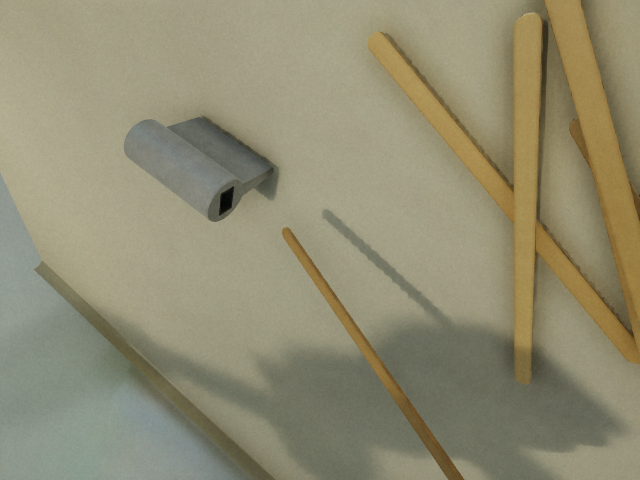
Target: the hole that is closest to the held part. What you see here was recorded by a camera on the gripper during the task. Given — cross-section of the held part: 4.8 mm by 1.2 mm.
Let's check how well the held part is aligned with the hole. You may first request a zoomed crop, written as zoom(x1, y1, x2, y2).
zoom(160, 120, 360, 320)
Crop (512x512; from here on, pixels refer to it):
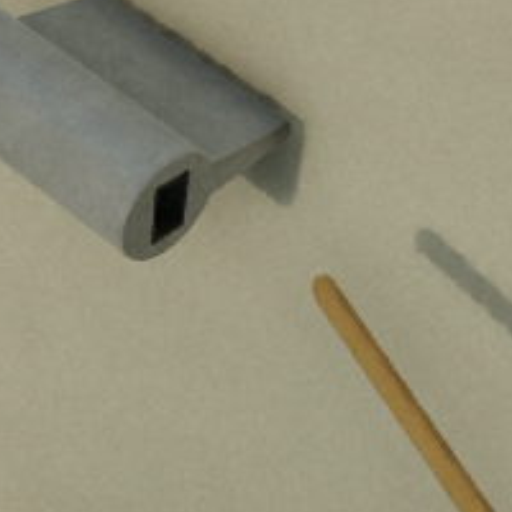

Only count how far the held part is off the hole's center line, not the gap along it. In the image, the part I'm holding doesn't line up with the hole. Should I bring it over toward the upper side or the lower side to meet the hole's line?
lower

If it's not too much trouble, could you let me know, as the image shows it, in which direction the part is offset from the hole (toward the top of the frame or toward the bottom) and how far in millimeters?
Toward the top of the frame, 3.8 mm

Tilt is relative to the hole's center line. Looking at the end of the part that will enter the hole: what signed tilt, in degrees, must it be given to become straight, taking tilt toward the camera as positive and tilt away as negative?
6.4°

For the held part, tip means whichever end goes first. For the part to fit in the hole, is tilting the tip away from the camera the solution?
No

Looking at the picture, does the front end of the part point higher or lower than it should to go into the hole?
higher

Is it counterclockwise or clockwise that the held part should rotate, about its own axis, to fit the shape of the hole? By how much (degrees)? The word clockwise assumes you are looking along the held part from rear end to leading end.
Hard to tell from this view: probably between 13.0 degrees clockwise and 18.0 degrees counterclockwise. A closer look or another angle would help.
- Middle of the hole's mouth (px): [170, 208]
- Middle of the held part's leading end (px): [316, 278]
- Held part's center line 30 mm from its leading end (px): [451, 474]
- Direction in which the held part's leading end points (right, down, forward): [-0.55, -0.77, 0.32]
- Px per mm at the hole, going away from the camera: 3.7
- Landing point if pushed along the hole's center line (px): [186, 184]
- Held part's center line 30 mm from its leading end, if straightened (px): [510, 420]
